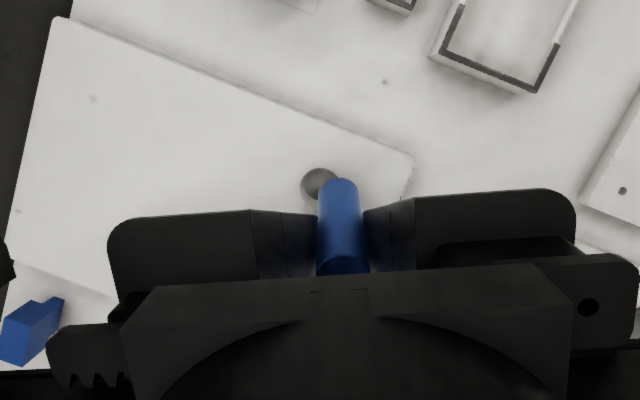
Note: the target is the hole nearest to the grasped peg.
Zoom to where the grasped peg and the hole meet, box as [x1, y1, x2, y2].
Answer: [270, 140, 420, 290]
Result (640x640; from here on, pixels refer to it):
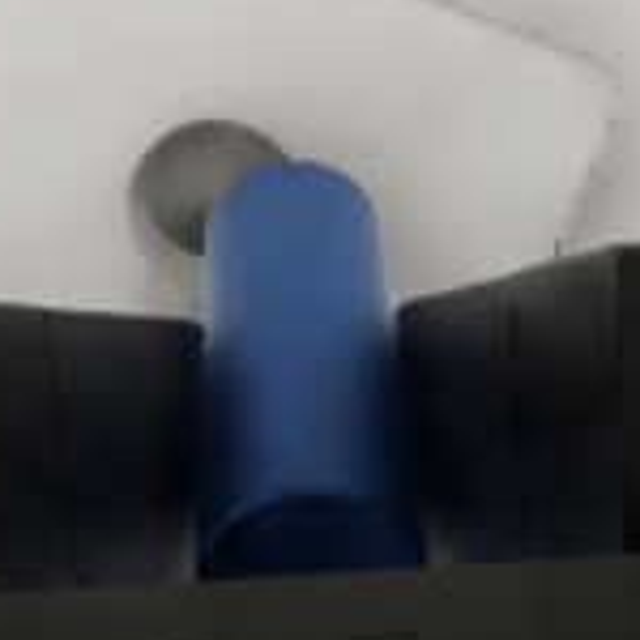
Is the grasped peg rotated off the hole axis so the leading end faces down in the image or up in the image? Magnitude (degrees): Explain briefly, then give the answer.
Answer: Leading end at (293, 236)
30 mm back along its center line: (298, 417)
If it were straight, that would be at (288, 324)
The difference has a component of 96.2 px down in the image
At about 12.42 px/mm, that's 96.2 / 12.42 = 7.7 mm
Its rear end leans asin(7.7 / 30) = 15° that way, so its leading end points up in the image
Answer: 15° up
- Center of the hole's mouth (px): (215, 207)
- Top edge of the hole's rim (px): (215, 119)
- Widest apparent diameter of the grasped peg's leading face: 175 px
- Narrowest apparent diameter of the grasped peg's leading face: 153 px
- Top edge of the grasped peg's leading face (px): (294, 157)
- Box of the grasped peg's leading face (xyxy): [206, 158, 380, 310]
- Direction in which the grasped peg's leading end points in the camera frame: [0.02, -0.48, 0.88]
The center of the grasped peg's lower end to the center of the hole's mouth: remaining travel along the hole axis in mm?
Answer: Unclear from nearly end-on: probably 0 to 13 mm. A look from the side would help.
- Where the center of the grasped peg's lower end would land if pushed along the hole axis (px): (293, 223)
